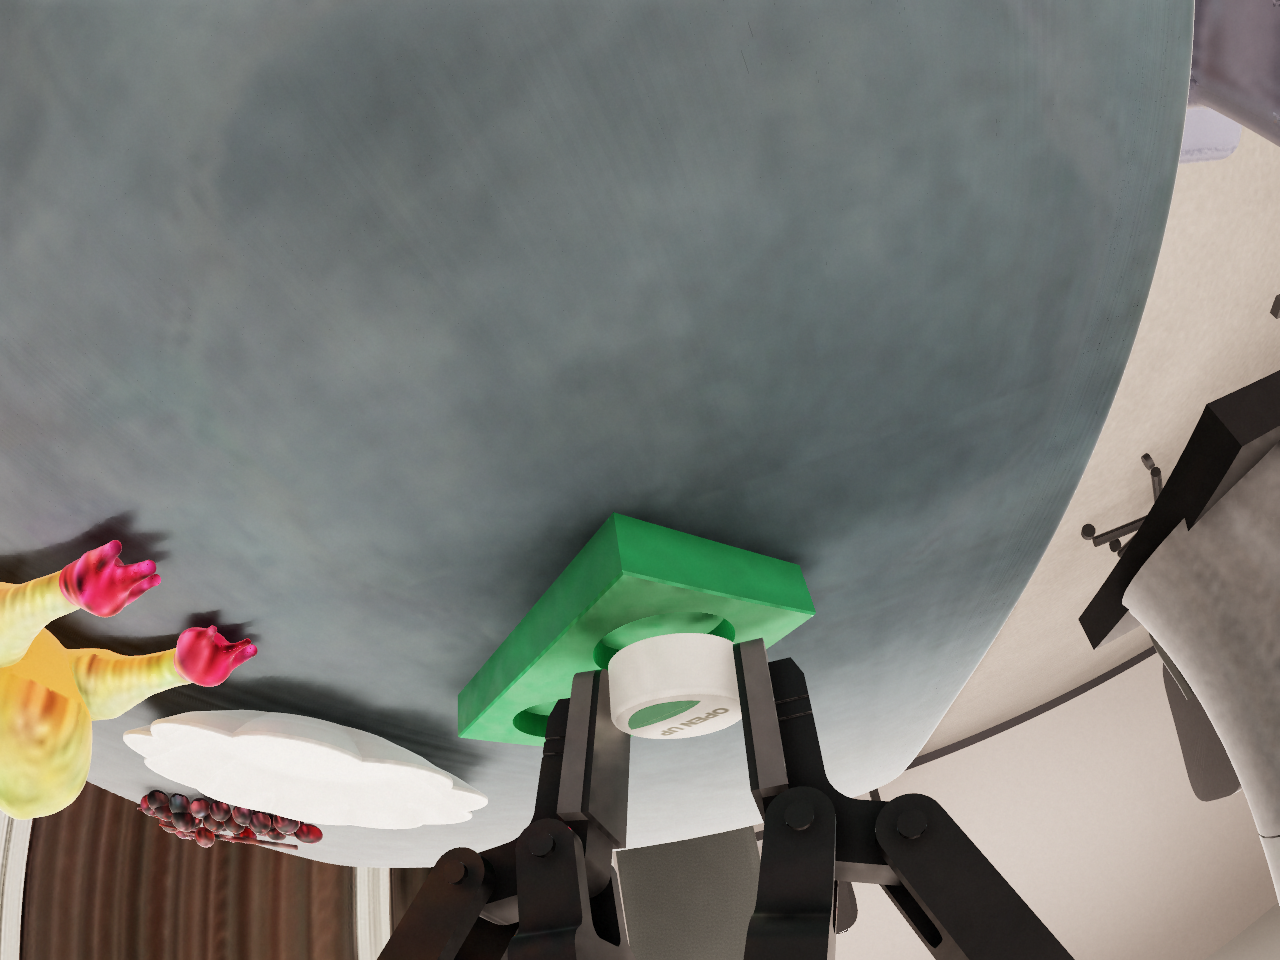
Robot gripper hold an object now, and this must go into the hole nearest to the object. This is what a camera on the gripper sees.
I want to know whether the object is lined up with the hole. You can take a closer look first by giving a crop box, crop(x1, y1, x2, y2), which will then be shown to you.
crop(520, 500, 790, 770)
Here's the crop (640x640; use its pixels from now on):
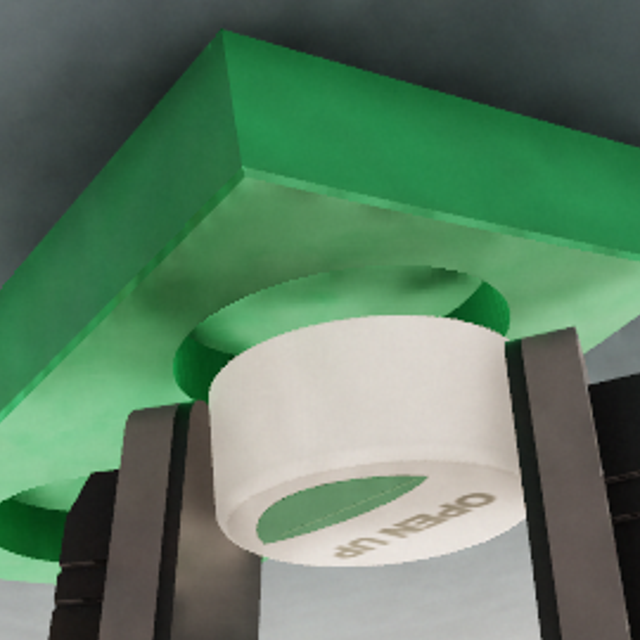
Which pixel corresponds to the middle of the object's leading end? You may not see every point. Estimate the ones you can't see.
(368, 388)
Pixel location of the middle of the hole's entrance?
(343, 351)
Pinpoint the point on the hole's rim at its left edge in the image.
(175, 381)
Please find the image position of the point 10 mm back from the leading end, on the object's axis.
(377, 481)
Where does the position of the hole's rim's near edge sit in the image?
(327, 271)
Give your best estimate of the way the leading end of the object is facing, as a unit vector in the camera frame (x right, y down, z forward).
[-0.06, -0.73, 0.68]
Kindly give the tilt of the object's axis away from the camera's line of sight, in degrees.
65°
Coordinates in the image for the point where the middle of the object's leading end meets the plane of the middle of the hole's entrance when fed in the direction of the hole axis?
(353, 311)
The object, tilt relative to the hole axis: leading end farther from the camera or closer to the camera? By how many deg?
farther, 1°
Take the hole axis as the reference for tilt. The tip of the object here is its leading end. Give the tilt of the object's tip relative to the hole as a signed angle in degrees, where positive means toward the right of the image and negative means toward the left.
+5°
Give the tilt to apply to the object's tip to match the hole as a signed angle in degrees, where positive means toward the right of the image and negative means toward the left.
-5°
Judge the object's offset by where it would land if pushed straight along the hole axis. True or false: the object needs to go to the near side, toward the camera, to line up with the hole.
False
